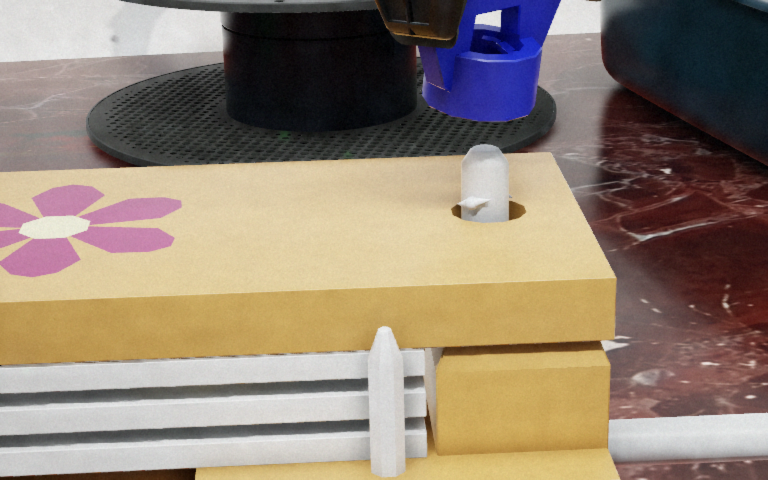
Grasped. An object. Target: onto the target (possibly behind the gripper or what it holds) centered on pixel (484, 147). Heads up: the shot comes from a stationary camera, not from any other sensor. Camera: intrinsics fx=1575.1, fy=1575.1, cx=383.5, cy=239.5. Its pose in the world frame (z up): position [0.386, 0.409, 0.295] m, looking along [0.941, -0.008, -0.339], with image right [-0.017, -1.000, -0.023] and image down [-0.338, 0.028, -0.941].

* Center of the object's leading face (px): (478, 102)
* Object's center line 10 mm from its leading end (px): (483, 53)
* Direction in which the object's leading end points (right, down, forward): [-0.08, 0.90, 0.43]
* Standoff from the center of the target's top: 8.6 mm
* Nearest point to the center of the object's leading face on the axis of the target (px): (484, 104)
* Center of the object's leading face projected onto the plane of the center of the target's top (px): (478, 145)
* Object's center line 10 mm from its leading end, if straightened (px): (477, 51)
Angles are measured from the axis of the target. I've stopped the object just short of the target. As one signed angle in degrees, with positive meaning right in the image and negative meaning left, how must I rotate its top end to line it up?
-6°
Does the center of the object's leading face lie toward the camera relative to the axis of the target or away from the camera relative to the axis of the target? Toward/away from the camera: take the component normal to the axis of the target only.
Away
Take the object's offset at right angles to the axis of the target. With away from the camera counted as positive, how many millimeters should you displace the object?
-1.3 mm
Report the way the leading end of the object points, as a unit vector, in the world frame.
[0.11, 0.10, -0.99]
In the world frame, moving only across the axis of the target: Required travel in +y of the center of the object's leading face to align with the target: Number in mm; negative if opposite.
-1.1
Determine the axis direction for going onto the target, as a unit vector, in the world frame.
[0.00, 0.00, -1.00]
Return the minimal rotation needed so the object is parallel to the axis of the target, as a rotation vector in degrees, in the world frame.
[-6, 6, 0]
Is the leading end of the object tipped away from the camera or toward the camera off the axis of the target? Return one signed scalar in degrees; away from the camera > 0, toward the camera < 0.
6
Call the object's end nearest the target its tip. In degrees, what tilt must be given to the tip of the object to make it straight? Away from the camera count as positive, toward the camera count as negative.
-6°
